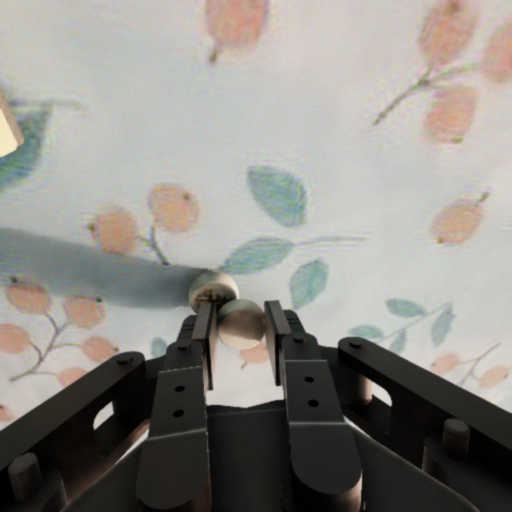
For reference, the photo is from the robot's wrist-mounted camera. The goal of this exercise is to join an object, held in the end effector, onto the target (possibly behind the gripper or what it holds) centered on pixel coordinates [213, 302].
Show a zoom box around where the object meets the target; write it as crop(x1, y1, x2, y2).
crop(150, 210, 340, 400)
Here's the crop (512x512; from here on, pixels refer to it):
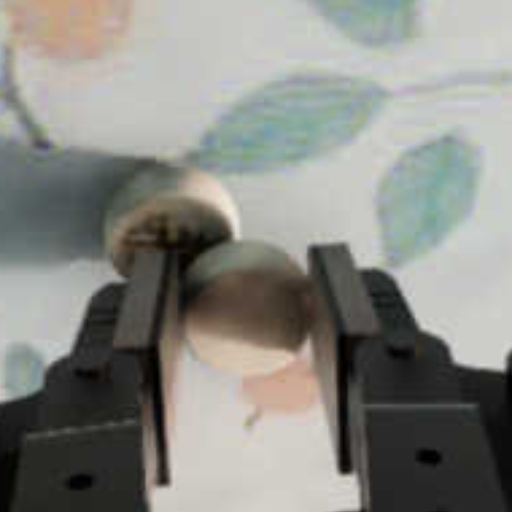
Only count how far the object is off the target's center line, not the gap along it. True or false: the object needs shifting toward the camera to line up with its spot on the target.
True
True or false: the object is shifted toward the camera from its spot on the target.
False
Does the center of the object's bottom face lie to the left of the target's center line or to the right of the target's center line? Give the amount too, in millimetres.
right, 13 mm
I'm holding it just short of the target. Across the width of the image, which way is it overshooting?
To the right.
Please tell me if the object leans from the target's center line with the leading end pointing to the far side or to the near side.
far side
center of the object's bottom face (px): (244, 291)
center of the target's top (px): (171, 248)
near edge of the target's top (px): (170, 194)
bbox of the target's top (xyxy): [106, 194, 236, 298]
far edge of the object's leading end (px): (242, 344)
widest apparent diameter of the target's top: 131 px
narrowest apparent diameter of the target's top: 103 px
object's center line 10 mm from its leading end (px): (245, 324)
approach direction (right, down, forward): [-0.07, -0.50, 0.86]
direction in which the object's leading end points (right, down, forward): [-0.07, -0.41, 0.91]
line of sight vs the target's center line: 38.1°
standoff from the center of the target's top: 2 mm
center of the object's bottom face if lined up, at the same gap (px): (171, 255)
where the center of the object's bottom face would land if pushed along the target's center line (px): (244, 284)
